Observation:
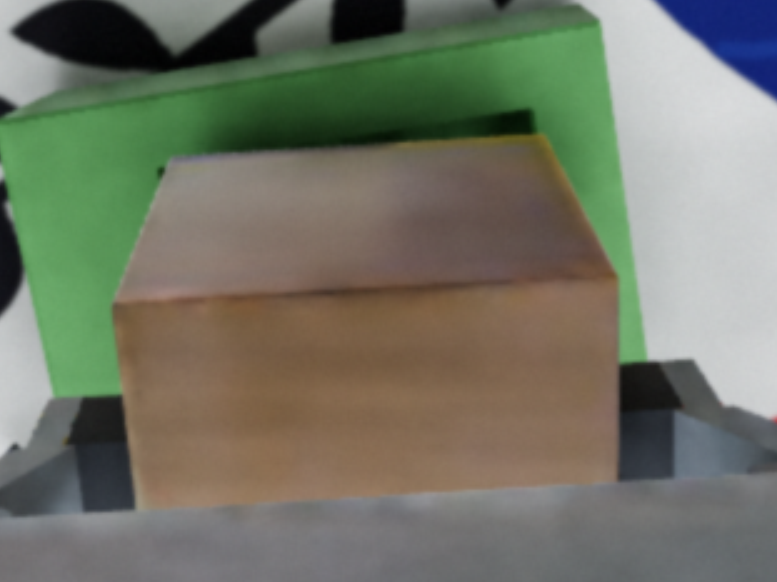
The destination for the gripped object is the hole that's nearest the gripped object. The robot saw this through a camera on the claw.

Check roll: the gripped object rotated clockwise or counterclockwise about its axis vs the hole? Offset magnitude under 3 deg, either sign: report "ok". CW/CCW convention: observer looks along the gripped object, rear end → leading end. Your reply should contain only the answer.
clockwise

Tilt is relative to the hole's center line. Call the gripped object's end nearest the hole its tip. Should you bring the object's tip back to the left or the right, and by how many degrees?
The right, 6°

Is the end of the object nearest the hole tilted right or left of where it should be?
left

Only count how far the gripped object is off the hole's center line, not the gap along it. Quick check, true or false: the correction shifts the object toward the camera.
False

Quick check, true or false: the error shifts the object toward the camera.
True

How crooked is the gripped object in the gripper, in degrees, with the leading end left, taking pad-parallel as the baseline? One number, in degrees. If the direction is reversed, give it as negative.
0

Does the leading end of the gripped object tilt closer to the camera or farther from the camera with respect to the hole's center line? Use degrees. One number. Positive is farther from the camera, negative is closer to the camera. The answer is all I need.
-6
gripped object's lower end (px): (367,316)
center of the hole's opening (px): (373,320)
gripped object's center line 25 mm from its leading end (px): (371,388)
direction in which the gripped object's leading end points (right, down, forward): [0.01, -0.31, 0.95]
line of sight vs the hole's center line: 18 deg
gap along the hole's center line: 6 mm
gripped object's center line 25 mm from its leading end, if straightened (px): (357,369)
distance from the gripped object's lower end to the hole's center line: 3 mm
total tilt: 8 deg
